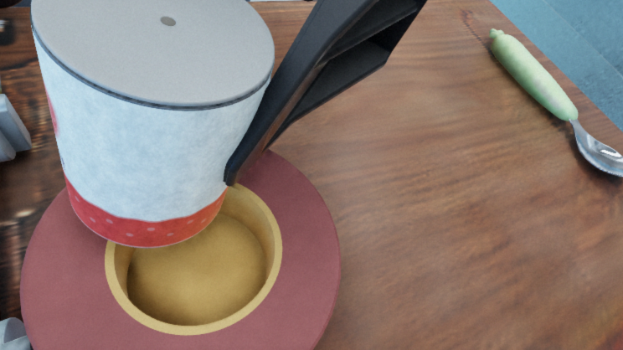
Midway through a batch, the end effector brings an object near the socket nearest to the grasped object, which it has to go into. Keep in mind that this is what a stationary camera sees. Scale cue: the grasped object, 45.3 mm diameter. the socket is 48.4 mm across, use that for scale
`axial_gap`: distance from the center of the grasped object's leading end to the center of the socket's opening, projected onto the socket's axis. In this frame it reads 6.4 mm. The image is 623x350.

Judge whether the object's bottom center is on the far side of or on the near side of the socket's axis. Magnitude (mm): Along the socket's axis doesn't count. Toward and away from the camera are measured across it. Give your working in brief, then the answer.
Bottom at (152, 183), socket at (199, 245)
Gap along the axis ≈ 6.4 mm
Pushed straight in, it lands at (154, 193)
Its miss has a component of 57.8 px to the far side
Scale that way ≈ 2.73 px/mm
Offset = 57.8 / 2.73 = 21.2 mm
Answer: Far side, 21.2 mm

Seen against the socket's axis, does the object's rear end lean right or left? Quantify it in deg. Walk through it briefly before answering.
Bottom at (152, 183)
50 mm back along its center line: (164, 63)
If it were straight, that would be at (127, 59)
The difference has a component of 36.1 px right
At about 4.97 px/mm, that's 36.1 / 4.97 = 7.3 mm
Its rear end leans asin(7.3 / 50) = 8° that way, so its bottom points left
Answer: Right, 8°

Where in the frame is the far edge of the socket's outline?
(189, 181)

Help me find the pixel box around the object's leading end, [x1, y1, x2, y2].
[68, 128, 224, 249]

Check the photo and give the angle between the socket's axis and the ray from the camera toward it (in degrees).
23°

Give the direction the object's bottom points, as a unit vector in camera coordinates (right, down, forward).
[-0.37, 0.56, 0.74]

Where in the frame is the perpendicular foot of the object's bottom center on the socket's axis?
(199, 236)
